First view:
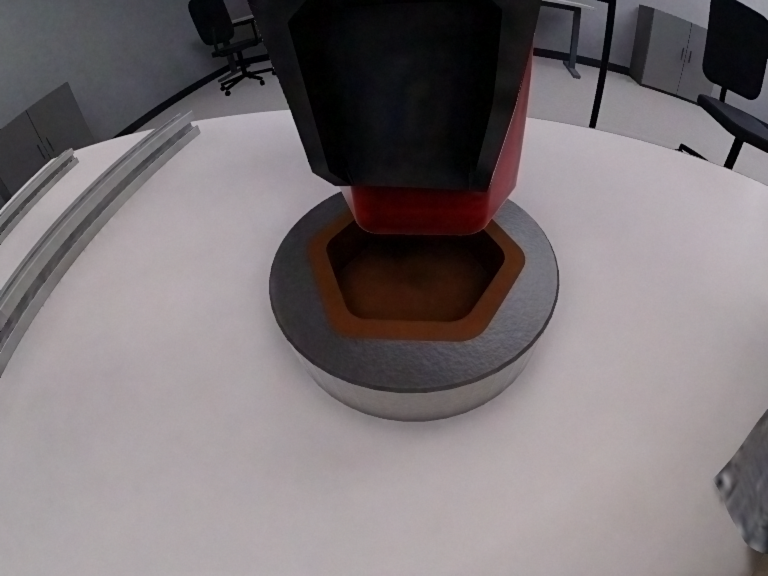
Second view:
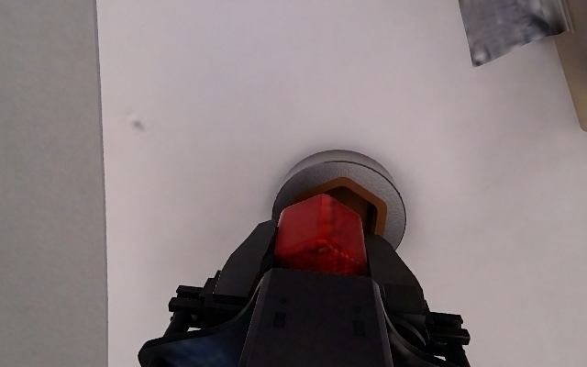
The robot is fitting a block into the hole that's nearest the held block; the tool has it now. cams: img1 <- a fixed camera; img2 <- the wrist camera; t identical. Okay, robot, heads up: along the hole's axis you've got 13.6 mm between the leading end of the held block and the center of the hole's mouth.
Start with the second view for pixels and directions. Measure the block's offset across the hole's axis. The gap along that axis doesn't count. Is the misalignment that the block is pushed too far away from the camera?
No
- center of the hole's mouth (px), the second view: [337, 223]
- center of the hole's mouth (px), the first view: [412, 250]
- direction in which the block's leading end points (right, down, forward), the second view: [0.10, -0.40, 0.91]
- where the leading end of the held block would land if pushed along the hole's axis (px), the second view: [320, 217]
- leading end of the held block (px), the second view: [319, 231]
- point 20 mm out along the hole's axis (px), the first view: [408, 181]
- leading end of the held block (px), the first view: [423, 182]
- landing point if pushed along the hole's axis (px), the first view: [424, 226]
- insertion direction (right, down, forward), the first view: [0.10, 0.64, 0.76]
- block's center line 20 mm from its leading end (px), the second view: [318, 254]
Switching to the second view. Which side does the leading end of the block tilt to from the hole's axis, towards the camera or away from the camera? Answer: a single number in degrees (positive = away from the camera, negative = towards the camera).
0
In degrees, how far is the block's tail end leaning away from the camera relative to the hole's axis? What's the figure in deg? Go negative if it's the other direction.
0
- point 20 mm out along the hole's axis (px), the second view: [337, 244]
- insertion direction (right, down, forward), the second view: [0.11, -0.40, 0.91]
